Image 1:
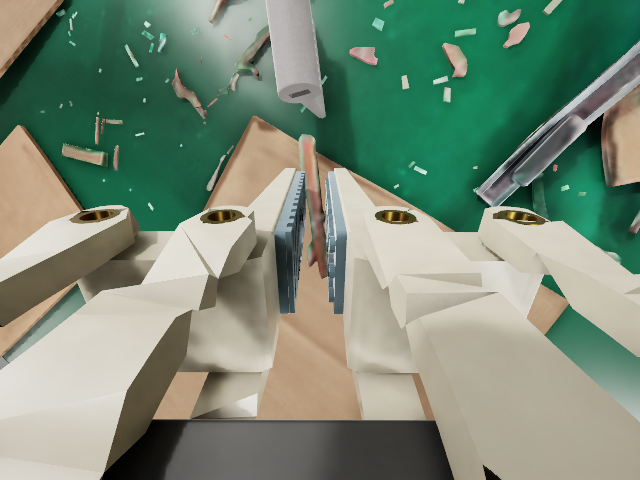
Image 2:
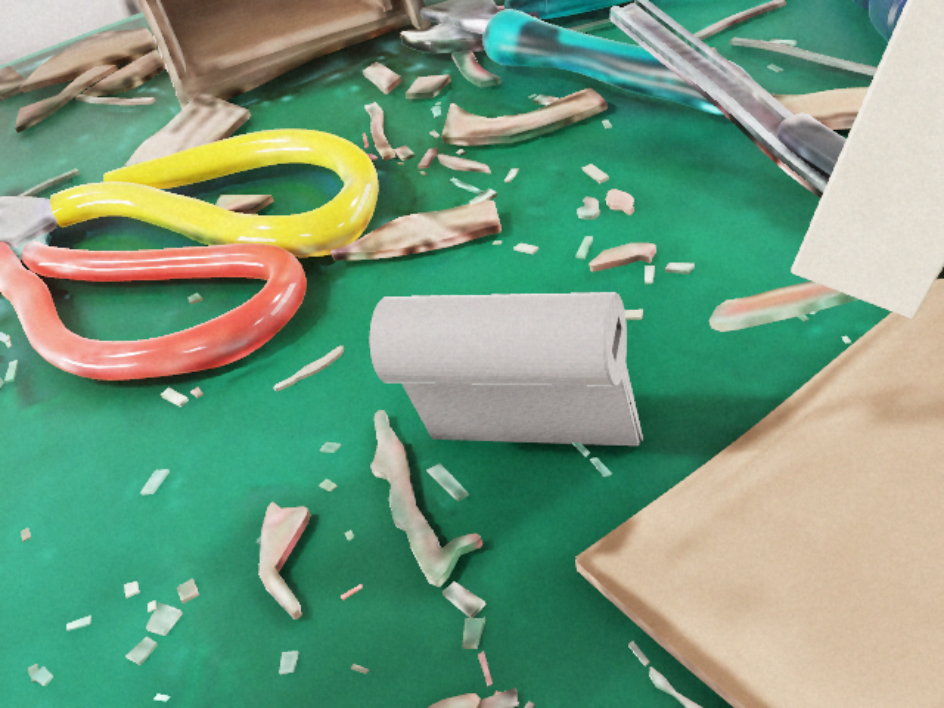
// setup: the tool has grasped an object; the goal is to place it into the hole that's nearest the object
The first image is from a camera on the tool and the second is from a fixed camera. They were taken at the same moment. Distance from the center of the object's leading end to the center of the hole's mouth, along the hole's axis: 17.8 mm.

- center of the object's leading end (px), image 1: (305, 134)
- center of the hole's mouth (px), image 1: (299, 93)
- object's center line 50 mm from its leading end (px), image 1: (321, 257)
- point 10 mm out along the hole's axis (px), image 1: (302, 118)
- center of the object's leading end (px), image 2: (710, 320)
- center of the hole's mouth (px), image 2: (616, 339)
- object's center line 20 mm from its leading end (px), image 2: (822, 294)
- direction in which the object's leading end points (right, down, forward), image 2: [-0.86, 0.22, 0.46]
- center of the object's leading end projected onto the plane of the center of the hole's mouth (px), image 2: (614, 321)
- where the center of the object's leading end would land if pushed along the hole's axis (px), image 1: (299, 89)
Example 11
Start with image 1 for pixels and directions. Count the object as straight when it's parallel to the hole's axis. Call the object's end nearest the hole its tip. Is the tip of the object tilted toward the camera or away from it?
away
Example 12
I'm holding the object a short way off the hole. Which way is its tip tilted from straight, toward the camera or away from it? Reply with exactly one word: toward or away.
away
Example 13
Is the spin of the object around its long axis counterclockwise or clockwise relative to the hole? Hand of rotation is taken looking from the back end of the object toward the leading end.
clockwise
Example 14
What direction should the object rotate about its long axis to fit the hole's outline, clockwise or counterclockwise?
counterclockwise
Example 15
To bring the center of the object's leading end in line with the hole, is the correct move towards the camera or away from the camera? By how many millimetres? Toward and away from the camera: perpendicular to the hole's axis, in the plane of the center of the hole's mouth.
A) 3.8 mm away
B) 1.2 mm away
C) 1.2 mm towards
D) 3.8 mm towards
A
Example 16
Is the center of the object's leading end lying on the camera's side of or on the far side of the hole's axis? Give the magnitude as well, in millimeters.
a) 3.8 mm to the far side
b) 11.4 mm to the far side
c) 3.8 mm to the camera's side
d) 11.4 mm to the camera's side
c
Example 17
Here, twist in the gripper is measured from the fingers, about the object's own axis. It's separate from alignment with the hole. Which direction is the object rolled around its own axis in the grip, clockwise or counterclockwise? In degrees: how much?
counterclockwise, 10°
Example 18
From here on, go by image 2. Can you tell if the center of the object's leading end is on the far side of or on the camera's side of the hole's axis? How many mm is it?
camera's side, 1.7 mm
